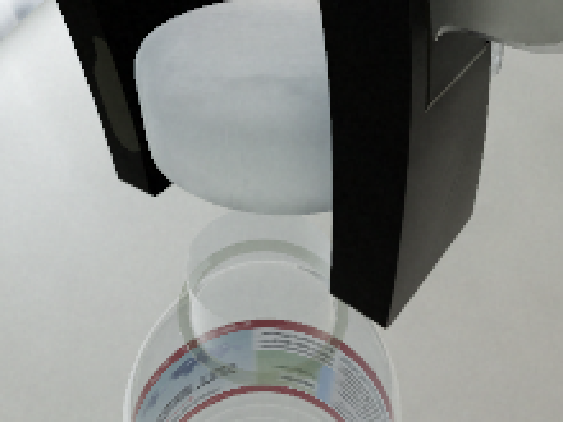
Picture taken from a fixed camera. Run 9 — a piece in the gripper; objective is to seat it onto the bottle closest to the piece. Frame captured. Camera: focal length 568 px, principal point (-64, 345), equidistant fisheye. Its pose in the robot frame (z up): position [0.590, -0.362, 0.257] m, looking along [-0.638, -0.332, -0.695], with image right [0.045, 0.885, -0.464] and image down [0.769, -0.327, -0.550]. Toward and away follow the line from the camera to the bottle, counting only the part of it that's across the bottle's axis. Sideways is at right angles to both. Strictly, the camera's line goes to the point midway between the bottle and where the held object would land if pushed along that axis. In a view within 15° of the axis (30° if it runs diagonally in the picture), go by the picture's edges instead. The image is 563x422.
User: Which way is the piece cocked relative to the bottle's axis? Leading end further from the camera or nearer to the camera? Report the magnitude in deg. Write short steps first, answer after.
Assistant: If it were straight, the piece would be seen about 53° from end-on
It's seen about 59° from end-on
Its rear end leans 59 - 53 = 6° further from the camera, so its leading end points nearer to the camera
Answer: 6° nearer

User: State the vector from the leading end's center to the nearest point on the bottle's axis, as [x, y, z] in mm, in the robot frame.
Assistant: [-4.6, -1.8, 0.0]

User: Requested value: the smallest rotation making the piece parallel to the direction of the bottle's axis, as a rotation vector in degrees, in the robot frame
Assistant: [4, 5, 0]

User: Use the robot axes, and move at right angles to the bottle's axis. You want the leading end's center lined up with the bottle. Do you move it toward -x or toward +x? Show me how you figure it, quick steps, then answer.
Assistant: Move to the right ≈ -3.5 mm, along [0.40, 0.92, 0.00]
Move further from the camera ≈ 3.5 mm, along [-0.92, 0.40, 0.00]
x: -3.5 × 0.4 + 3.5 × -0.92 = -4.6 mm
Answer: -x

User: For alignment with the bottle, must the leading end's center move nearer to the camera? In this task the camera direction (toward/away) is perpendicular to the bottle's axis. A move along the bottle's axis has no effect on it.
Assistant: No

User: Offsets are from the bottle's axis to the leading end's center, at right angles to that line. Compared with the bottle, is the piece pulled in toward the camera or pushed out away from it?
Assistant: Pulled in

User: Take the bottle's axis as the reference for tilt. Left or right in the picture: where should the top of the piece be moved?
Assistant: Left

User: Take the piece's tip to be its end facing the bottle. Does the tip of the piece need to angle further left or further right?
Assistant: Further right
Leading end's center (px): (277, 136)
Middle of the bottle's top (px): (260, 261)
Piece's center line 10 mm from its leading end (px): (267, 49)
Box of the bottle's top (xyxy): [184, 206, 337, 327]
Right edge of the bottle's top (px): (337, 260)
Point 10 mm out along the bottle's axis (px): (256, 209)
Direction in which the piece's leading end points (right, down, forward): [0.40, 0.63, 0.66]
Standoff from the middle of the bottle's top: 24.0 mm
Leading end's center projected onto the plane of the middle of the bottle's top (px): (285, 280)
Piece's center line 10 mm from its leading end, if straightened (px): (265, 54)
